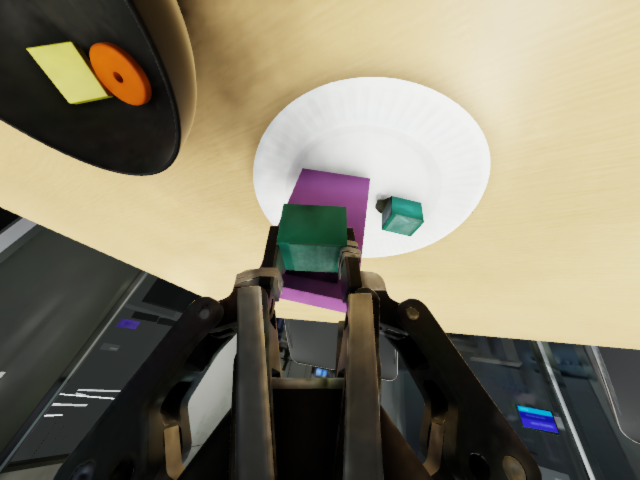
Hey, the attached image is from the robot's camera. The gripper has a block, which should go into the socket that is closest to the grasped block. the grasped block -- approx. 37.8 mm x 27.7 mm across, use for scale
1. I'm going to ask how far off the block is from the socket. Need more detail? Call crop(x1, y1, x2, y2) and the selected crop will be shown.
crop(260, 180, 390, 310)
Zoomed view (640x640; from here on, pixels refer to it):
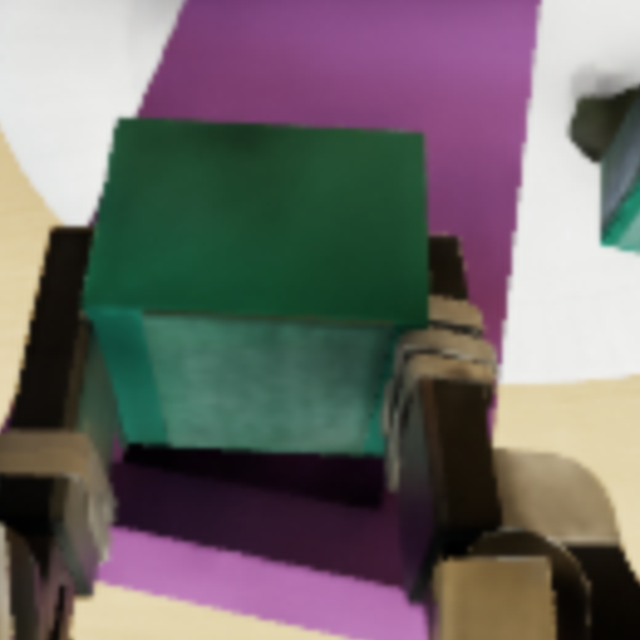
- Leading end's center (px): (261, 367)
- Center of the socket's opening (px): (261, 389)
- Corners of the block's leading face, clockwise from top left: (144, 280), (389, 292), (390, 463), (120, 449)
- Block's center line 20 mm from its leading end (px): (261, 299)
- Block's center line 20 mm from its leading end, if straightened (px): (259, 290)
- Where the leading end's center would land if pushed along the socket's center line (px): (261, 378)

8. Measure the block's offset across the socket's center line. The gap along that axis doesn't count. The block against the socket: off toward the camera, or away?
away

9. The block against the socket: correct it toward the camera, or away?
toward the camera

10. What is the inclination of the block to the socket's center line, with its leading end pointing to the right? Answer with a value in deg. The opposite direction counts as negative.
-1

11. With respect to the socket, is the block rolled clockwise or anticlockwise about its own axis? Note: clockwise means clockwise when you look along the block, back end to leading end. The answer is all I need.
Anticlockwise

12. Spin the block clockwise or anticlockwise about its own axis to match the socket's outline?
Clockwise

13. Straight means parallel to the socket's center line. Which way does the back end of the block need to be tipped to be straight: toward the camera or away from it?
The back end needs to be tipped away from the camera.

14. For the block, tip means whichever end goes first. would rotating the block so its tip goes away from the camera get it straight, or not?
no

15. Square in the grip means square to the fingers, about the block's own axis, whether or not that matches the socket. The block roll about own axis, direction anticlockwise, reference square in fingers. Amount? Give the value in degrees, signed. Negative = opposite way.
-2
